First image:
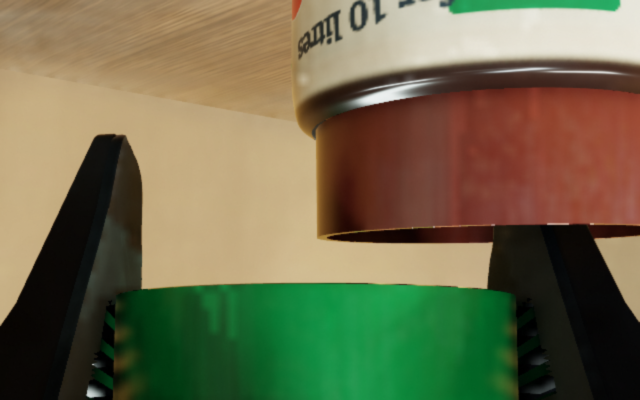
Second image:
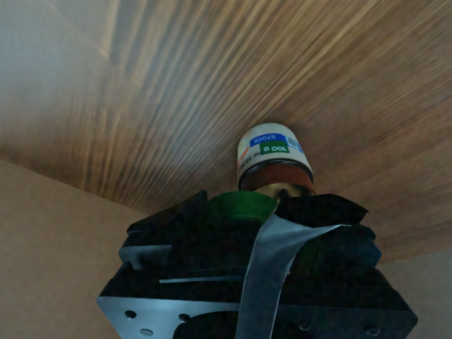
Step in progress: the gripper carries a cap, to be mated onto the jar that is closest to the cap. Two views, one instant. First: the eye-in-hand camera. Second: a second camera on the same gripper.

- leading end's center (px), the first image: (316, 298)
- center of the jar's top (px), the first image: (489, 235)
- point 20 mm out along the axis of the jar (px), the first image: (494, 355)
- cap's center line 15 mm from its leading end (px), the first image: (316, 387)
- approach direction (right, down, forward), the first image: [-0.01, -0.99, 0.10]
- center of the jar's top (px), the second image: (278, 205)
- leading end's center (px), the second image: (242, 220)
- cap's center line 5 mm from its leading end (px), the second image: (242, 225)
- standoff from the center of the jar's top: 10 mm
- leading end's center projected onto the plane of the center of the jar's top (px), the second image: (242, 209)
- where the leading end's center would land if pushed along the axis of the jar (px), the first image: (315, 238)

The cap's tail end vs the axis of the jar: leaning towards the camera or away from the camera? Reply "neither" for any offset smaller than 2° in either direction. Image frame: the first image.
towards

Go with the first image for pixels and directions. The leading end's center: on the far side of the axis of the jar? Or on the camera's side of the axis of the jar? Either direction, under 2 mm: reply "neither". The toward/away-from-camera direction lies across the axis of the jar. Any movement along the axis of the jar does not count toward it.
neither
